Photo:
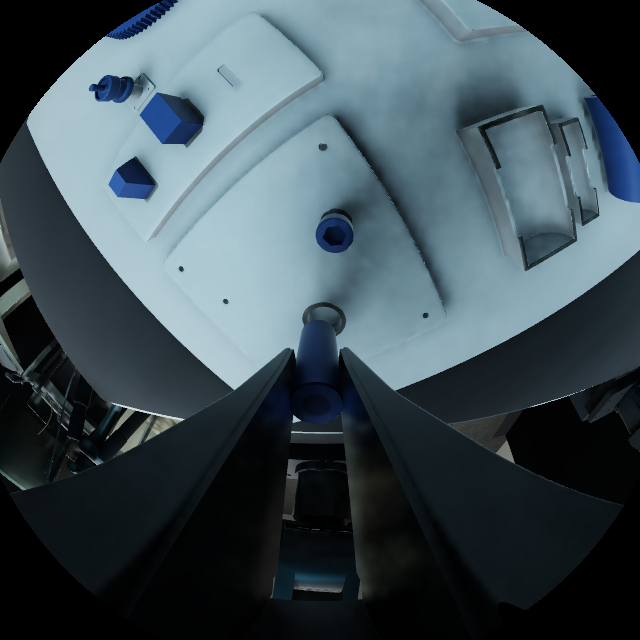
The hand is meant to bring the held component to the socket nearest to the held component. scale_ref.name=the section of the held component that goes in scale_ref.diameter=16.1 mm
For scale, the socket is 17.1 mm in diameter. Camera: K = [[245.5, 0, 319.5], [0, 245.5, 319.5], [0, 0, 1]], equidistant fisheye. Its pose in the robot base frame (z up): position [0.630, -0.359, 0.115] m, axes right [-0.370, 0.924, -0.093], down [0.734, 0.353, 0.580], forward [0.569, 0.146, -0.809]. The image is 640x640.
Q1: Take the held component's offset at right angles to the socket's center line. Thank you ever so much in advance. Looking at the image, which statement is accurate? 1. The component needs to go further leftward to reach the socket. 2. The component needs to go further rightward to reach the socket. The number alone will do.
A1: 2

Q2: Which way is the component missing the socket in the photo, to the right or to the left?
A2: It's missing it to the left.

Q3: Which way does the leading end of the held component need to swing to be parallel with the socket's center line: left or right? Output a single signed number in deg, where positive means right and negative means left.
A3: +3

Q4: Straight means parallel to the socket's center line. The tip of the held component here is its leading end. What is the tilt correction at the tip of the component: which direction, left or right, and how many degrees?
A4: Right, 3°

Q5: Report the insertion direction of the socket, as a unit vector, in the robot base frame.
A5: [0.00, 0.00, -1.00]

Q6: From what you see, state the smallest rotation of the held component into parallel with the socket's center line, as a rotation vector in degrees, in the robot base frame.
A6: [-1, 16, 0]

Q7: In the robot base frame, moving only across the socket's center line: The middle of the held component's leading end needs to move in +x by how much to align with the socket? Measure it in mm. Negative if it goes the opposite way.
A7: -0.6

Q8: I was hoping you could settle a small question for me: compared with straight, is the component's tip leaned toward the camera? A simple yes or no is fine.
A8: No

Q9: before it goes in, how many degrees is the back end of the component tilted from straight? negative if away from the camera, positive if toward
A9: +16°
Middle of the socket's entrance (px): [324, 321]
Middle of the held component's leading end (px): [318, 335]
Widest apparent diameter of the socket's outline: 34 px
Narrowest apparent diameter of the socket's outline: 27 px
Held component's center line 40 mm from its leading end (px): [317, 386]
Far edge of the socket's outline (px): [322, 334]
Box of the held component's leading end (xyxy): [301, 319, 335, 351]
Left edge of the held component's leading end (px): [300, 333]
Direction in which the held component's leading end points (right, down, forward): [0.00, -0.34, 0.94]
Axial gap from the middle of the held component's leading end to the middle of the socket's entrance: 11.9 mm
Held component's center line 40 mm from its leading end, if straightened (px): [306, 408]
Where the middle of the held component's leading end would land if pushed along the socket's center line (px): [320, 320]
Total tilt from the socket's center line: 16 degrees
